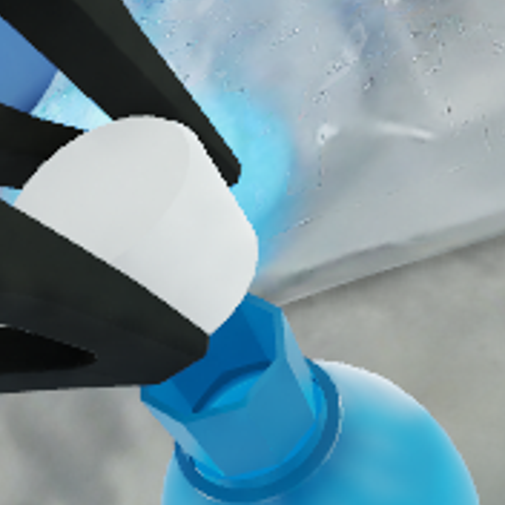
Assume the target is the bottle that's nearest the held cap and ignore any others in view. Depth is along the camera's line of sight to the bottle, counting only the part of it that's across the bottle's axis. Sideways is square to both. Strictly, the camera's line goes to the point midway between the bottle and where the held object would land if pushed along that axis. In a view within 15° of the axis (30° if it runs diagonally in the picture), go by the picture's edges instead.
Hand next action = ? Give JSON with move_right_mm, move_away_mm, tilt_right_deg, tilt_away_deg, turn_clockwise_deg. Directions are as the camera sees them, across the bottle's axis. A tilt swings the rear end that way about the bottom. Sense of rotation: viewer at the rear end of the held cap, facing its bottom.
{"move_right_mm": -0.2, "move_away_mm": -13.6, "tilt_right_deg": 5, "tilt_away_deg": 2, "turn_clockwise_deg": 0}
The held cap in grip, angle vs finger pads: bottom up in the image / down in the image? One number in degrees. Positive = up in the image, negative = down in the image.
0
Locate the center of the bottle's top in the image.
(210, 352)
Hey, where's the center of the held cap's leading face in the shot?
(165, 278)
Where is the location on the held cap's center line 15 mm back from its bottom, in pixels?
(121, 228)
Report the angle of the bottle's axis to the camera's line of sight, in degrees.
39
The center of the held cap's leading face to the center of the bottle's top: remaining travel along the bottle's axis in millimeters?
6.5 mm
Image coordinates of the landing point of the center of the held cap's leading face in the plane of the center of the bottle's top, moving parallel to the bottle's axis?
(179, 300)
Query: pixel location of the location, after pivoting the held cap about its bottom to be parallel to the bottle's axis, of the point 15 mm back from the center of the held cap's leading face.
(128, 220)
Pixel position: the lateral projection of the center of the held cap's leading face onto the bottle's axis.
(196, 330)
